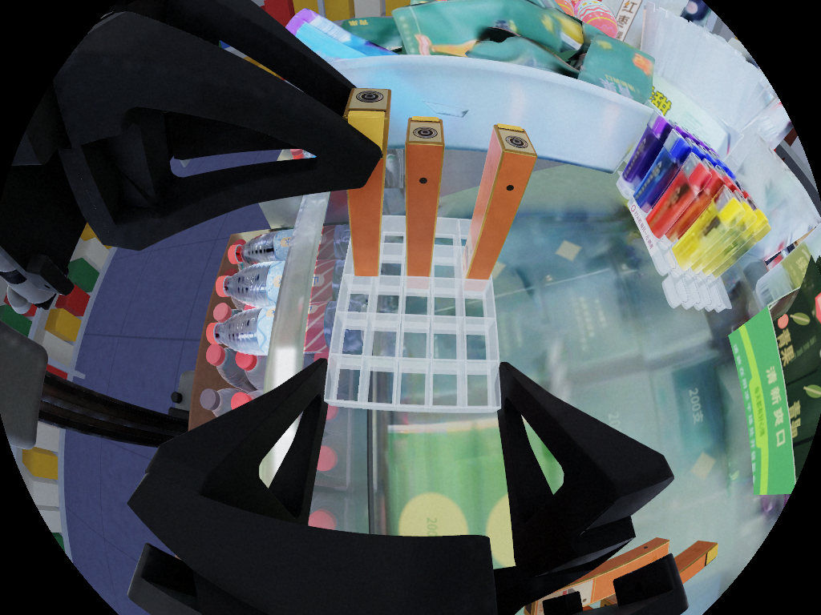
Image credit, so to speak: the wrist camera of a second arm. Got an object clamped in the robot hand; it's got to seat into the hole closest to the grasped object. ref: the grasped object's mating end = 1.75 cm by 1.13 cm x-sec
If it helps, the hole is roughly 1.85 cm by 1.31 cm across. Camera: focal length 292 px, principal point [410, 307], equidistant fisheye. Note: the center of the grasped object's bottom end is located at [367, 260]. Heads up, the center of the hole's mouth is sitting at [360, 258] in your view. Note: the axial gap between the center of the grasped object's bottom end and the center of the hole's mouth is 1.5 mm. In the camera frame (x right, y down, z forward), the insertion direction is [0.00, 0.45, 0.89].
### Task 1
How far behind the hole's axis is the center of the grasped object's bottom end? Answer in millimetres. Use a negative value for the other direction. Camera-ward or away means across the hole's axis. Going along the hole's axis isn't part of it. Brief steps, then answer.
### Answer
Leading end at [367, 260], hole at [360, 258]
Gap along the axis ≈ 1.5 mm
Pushed straight in, it lands at [367, 262]
Its miss has a component of 5.9 px toward the viewer
Scale that way ≈ 1.66 px/mm
Offset = 5.9 / 1.66 = 3.6 mm
Answer: -3.6
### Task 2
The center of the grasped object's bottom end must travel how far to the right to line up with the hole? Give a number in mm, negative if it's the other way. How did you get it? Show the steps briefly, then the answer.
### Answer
Leading end at [367, 260], hole at [360, 258]
Gap along the axis ≈ 1.5 mm
Pushed straight in, it lands at [367, 262]
Its miss has a component of 6.3 px to the right
Scale that way ≈ 2.09 px/mm
Offset = 6.3 / 2.09 = 3.0 mm
Answer: -3.0
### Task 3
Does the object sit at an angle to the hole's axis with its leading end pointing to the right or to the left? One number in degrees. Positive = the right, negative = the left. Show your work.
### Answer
Leading end at [367, 260]
50 mm back along its center line: [367, 183]
If it were straight, that would be at [351, 175]
The difference has a component of 13.8 px to the right
At about 2.99 px/mm, that's 13.8 / 2.99 = 4.6 mm
Its upper end leans asin(4.6 / 50) = 5° that way, so its leading end points to the left
Answer: -5
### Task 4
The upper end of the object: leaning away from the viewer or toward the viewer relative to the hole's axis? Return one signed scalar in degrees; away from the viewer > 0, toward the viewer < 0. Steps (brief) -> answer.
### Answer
Leading end at [367, 260]
50 mm back along its center line: [367, 183]
If it were straight, that would be at [351, 175]
The difference has a component of 8.9 px toward the viewer
At about 1.75 px/mm, that's 8.9 / 1.75 = 5.1 mm
Its upper end leans asin(5.1 / 50) = 6° that way, so its leading end points away from the viewer
Answer: -6
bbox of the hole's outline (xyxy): [344, 243, 375, 274]
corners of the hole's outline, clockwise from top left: [350, 243], [375, 243], [371, 274], [344, 273]
